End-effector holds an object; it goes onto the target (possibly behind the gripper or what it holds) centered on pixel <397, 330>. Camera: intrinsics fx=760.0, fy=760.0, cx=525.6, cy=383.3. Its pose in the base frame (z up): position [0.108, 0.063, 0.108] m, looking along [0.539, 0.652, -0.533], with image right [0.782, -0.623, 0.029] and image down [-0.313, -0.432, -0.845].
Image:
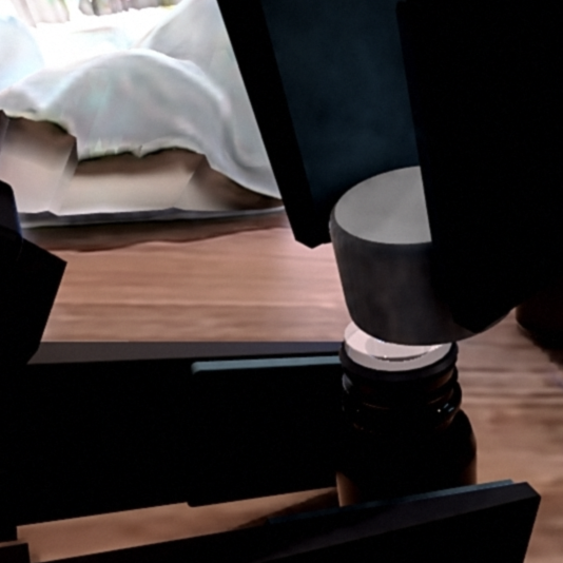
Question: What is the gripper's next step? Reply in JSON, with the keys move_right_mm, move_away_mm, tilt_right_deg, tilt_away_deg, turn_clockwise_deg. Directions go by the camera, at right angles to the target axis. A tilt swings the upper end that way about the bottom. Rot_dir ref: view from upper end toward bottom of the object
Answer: {"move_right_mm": -6.0, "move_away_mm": -1.1, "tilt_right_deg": 6, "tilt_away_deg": 7, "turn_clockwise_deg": 0}
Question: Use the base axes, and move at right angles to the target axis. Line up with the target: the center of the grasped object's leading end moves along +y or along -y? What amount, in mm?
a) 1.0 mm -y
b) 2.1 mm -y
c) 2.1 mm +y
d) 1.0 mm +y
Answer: c
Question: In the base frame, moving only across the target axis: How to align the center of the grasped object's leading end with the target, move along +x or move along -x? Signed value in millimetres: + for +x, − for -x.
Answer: -5.8
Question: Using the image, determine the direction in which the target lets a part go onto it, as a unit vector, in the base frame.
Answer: [0.00, 0.00, -1.00]
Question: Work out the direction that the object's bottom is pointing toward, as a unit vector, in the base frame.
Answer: [0.15, 0.05, -0.99]
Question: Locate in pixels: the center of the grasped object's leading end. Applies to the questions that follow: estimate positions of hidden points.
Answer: (434, 294)
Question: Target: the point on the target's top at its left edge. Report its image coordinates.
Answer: (343, 333)
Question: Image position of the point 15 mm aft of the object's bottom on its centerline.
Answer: (420, 207)
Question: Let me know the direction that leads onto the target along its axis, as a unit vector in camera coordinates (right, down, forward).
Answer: [-0.03, 0.85, 0.53]
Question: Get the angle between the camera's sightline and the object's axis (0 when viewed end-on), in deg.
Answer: 57°
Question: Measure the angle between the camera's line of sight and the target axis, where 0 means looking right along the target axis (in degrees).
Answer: 62°
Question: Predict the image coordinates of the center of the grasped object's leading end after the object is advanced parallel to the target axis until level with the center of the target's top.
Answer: (435, 326)
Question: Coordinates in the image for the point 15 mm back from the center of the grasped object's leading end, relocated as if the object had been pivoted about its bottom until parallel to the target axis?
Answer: (430, 201)
